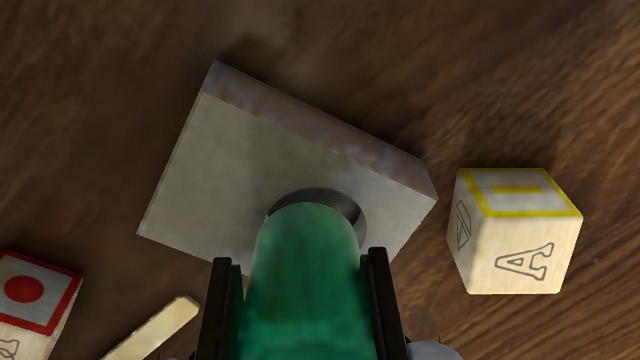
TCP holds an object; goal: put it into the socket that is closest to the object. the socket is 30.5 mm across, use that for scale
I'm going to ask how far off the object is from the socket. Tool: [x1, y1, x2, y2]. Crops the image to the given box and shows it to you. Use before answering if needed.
[170, 60, 470, 360]
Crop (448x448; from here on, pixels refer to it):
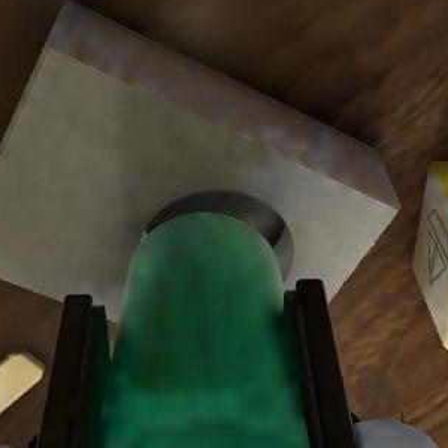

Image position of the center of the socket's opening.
(216, 255)

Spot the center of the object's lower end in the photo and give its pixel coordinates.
(204, 280)

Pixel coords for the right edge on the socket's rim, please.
(294, 253)

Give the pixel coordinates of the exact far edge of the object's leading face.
(206, 346)

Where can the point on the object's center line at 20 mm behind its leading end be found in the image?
(204, 338)

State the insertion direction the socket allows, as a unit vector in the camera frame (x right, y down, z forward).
[-0.03, -0.51, 0.86]

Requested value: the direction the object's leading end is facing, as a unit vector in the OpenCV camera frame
[-0.03, -0.36, 0.93]

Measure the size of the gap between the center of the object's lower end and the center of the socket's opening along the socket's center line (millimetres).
5.8 mm

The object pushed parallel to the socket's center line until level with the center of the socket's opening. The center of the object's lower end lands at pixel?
(203, 262)

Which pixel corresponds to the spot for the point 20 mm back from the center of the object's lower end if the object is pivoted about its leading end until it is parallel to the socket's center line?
(205, 353)

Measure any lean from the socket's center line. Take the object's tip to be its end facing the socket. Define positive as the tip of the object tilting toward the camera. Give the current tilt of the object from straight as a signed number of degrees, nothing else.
-9

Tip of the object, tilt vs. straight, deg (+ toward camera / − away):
-9°

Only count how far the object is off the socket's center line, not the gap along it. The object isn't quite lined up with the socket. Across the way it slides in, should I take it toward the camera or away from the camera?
toward

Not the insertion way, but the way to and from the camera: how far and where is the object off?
1.5 mm too far from the camera
